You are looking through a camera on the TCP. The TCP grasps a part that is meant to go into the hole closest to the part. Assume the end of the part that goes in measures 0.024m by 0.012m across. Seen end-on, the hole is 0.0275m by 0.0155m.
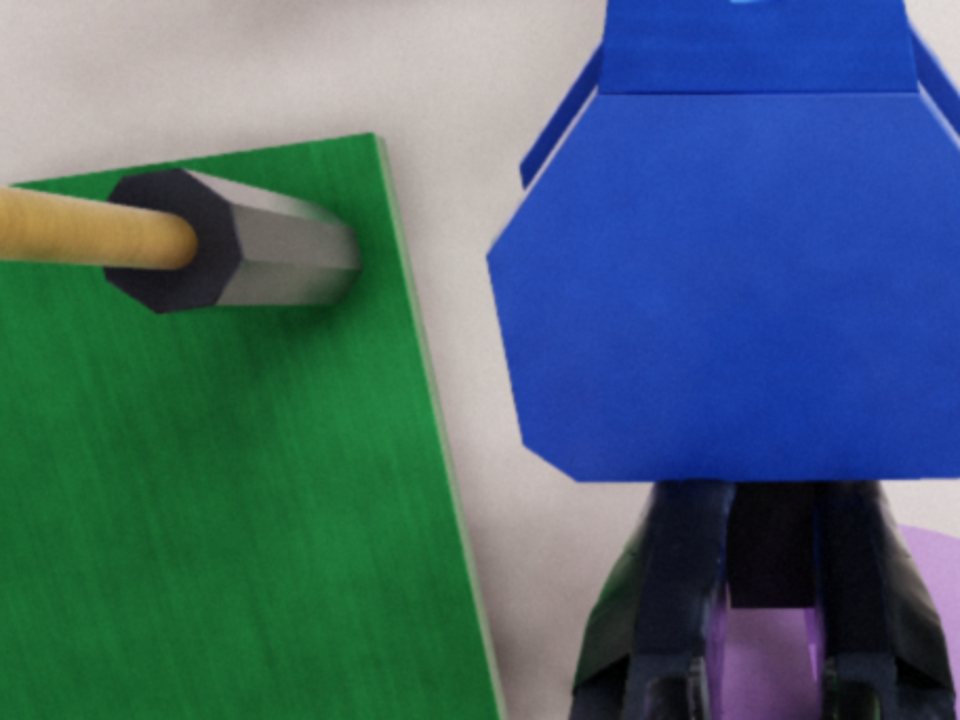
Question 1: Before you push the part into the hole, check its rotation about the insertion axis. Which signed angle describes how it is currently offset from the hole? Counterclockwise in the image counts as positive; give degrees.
-4.6°
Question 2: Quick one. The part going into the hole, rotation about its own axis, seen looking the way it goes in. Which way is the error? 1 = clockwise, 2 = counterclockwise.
1
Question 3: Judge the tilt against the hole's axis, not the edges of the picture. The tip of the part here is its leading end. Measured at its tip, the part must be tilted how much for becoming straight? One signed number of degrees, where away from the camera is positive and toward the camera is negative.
-11.0°
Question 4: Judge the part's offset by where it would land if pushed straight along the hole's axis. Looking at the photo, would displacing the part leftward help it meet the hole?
No
